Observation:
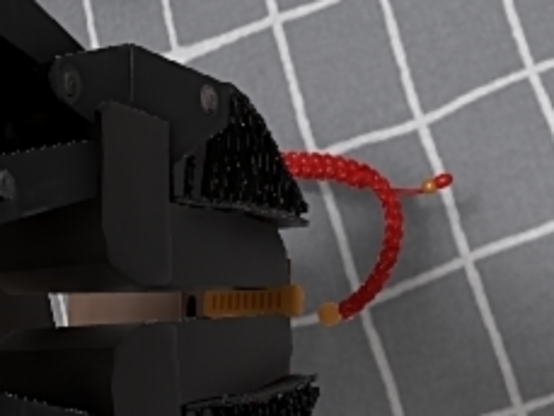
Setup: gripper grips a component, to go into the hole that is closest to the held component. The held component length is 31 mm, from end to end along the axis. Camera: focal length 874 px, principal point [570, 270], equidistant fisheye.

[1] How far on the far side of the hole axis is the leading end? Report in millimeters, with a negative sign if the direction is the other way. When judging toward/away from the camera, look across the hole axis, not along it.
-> 0

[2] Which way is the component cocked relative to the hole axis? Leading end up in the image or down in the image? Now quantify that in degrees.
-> 0°

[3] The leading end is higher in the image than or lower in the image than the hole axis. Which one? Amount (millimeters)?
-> higher, 2 mm

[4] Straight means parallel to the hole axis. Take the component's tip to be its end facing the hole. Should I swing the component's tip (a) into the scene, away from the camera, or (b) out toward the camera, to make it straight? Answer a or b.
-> b
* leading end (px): [207, 302]
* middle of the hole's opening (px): [191, 312]
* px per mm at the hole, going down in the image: 4.0
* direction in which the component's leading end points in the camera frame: [-0.93, 0.04, 0.36]
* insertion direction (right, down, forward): [-1.00, 0.02, 0.03]
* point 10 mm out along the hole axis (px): [227, 311]
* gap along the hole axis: 4 mm
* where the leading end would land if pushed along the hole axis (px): [191, 302]
